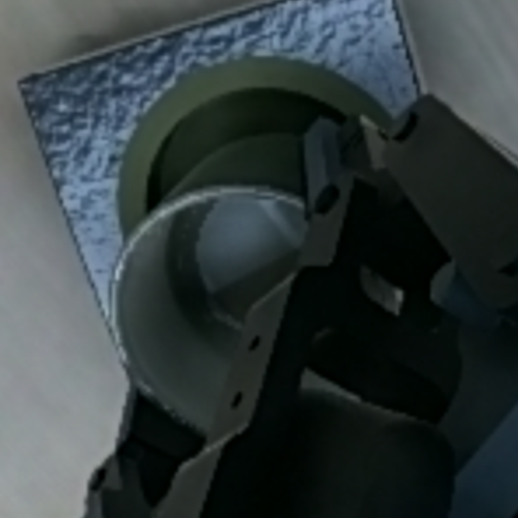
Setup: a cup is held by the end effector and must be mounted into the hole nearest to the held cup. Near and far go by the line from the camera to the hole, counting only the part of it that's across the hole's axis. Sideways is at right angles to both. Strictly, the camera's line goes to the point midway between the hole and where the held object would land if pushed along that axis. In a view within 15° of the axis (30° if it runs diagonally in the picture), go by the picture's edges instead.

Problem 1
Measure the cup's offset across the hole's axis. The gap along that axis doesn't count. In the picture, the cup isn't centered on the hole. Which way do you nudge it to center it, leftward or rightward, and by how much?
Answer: Leftward, 7 mm
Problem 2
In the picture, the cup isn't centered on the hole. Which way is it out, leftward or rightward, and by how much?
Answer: Rightward, 7 mm
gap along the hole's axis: 2 mm
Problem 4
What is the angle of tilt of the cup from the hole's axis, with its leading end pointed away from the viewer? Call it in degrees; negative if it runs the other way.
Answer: -1.0
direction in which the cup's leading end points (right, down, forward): [0.18, -0.30, 0.93]
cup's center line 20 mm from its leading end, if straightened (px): [269, 286]
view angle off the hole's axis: 21.8°
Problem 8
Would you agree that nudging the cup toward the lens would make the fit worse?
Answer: No
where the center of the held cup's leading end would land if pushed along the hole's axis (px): [286, 247]
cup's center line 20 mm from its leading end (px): [268, 287]
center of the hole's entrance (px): [268, 214]
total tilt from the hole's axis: 1.1°
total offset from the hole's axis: 9 mm
